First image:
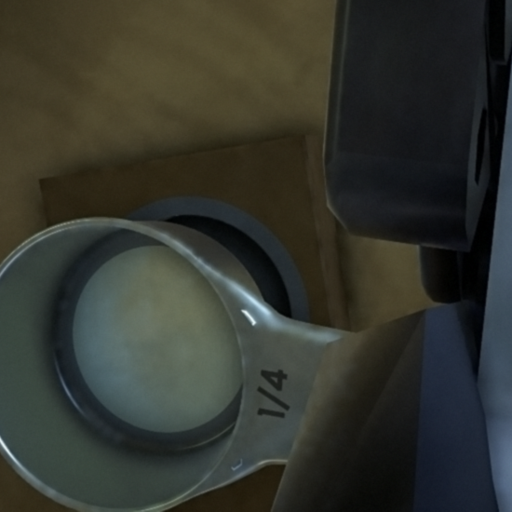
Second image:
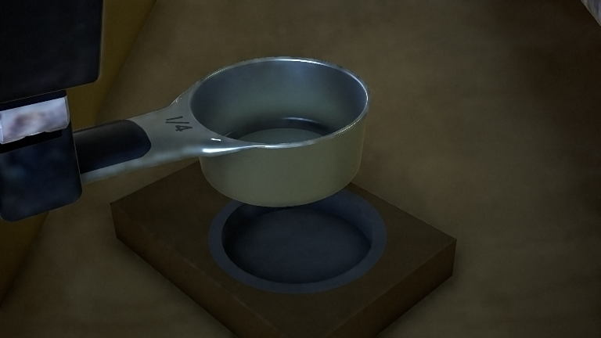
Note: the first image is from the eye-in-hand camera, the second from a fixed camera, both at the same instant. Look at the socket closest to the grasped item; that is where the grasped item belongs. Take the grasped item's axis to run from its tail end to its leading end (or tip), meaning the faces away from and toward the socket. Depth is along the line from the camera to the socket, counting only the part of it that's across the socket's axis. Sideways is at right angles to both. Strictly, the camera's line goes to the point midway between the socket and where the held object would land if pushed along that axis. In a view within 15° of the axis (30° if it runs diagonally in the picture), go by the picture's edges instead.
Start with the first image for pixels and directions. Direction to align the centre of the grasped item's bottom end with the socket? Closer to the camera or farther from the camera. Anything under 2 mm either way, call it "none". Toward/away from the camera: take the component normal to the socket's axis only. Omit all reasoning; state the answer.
Farther
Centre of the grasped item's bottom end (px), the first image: (160, 339)
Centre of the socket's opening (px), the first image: (191, 318)
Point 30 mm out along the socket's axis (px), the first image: (140, 345)
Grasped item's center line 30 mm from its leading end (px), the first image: (91, 376)
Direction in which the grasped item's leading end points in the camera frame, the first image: [0.19, -0.08, 0.98]
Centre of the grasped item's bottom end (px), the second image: (281, 162)
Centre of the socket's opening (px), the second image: (297, 232)
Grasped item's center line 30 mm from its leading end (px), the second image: (277, 83)
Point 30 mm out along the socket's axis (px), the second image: (295, 165)
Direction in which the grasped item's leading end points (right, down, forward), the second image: [0.02, 0.83, 0.56]
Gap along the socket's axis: 36 mm
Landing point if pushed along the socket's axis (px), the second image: (284, 245)
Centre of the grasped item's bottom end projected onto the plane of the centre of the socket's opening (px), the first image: (220, 306)
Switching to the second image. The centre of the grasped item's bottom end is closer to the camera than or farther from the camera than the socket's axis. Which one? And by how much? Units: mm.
Closer, 7 mm
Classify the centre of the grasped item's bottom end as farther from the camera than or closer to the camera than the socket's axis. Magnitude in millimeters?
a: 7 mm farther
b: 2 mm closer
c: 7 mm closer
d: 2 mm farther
c
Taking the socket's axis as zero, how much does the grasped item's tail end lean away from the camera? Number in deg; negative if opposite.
-0.4
